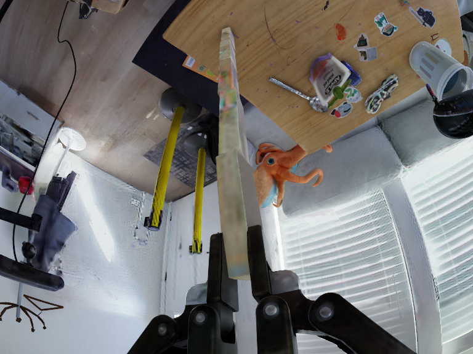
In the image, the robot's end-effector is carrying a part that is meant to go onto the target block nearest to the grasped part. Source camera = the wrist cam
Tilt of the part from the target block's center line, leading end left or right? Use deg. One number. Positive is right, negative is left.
-3
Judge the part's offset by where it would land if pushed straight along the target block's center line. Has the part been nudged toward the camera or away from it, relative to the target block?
Toward it
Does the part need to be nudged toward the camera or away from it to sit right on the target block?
Away from it
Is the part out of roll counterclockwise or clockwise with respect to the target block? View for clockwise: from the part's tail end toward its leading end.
counterclockwise
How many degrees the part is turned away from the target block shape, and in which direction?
10° counterclockwise
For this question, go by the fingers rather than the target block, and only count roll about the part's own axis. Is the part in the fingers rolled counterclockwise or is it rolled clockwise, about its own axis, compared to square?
counterclockwise
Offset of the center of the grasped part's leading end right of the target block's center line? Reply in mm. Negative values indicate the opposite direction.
0
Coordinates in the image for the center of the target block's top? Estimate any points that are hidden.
(234, 163)
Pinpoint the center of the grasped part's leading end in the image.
(234, 162)
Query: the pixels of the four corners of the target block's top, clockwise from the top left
(217, 154), (240, 148), (250, 170), (230, 175)
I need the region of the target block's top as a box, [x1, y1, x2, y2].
[217, 148, 250, 175]
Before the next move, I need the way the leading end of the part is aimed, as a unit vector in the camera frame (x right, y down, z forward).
[-0.10, -0.82, 0.57]
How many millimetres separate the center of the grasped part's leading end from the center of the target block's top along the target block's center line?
1 mm
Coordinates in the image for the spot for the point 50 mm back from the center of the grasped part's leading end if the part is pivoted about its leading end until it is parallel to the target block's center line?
(238, 233)
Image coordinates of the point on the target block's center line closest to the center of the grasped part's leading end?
(235, 164)
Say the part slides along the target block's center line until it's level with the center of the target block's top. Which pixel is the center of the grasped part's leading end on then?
(234, 161)
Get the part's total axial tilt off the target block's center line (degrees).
3°
